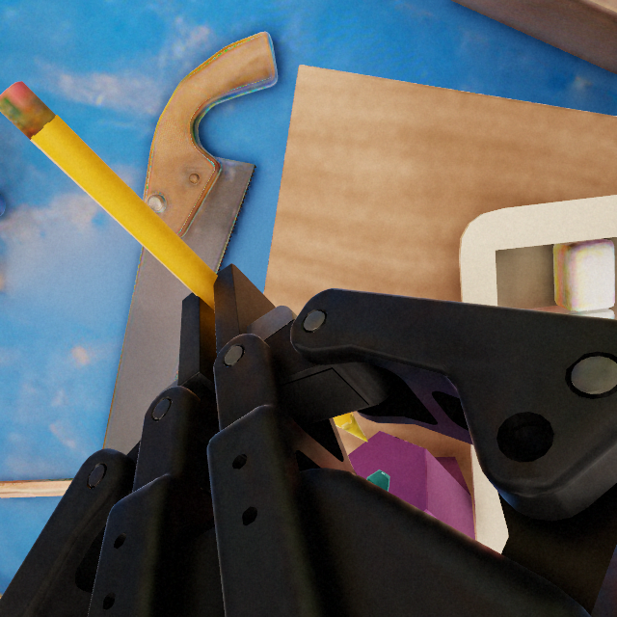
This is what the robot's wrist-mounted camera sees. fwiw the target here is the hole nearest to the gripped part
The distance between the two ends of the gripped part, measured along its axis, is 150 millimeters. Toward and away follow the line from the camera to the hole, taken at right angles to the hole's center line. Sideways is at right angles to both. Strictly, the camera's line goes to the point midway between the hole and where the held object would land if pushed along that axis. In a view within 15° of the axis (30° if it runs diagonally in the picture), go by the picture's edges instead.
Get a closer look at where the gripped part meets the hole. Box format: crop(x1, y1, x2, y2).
crop(310, 410, 430, 530)
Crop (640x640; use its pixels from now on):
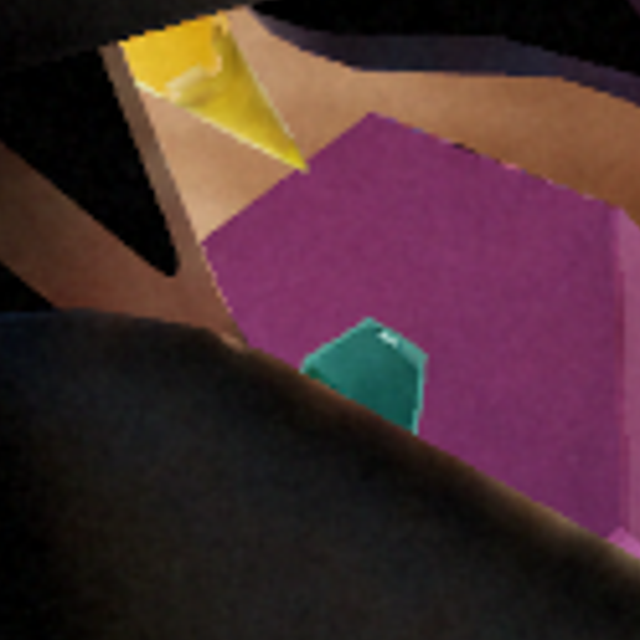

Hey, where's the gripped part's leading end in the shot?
(305, 168)

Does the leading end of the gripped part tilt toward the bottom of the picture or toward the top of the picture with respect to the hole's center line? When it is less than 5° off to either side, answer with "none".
none

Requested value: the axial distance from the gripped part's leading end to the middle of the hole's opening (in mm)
15.8

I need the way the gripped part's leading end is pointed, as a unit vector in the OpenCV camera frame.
[0.57, 0.63, 0.53]

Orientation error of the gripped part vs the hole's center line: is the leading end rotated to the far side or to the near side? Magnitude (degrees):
2° to the near side

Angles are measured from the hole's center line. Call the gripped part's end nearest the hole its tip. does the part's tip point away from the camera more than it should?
no

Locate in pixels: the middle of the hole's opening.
(358, 396)

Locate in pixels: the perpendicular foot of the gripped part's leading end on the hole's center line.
(246, 301)

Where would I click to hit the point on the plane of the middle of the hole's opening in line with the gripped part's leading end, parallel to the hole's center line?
(412, 267)
